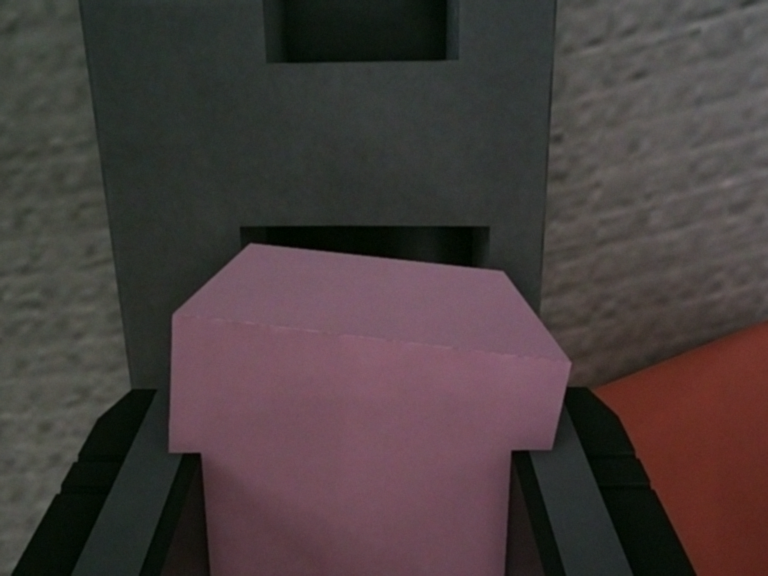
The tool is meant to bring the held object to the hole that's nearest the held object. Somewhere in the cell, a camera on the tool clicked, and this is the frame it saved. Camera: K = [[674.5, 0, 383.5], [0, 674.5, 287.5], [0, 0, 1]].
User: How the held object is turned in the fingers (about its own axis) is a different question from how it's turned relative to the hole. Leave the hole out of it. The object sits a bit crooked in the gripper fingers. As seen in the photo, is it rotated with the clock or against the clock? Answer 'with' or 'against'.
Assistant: with

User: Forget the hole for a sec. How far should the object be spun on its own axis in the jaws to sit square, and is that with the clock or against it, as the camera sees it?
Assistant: 6 degrees against the clock

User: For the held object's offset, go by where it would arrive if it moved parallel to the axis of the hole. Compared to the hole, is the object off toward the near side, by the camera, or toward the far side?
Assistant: Toward the far side, 2 mm.

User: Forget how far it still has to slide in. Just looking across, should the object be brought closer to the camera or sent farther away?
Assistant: closer

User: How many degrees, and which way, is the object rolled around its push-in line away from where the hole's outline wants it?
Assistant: 7° clockwise.

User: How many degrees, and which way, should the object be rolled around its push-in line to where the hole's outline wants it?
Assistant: 7° counterclockwise.

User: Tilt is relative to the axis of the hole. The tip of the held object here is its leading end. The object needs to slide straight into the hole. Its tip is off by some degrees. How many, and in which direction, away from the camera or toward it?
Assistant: 2 degrees, away from the camera.

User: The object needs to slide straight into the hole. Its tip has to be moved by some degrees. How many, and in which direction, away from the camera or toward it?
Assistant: 2 degrees, toward the camera.

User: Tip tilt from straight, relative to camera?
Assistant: 2° away from the camera.
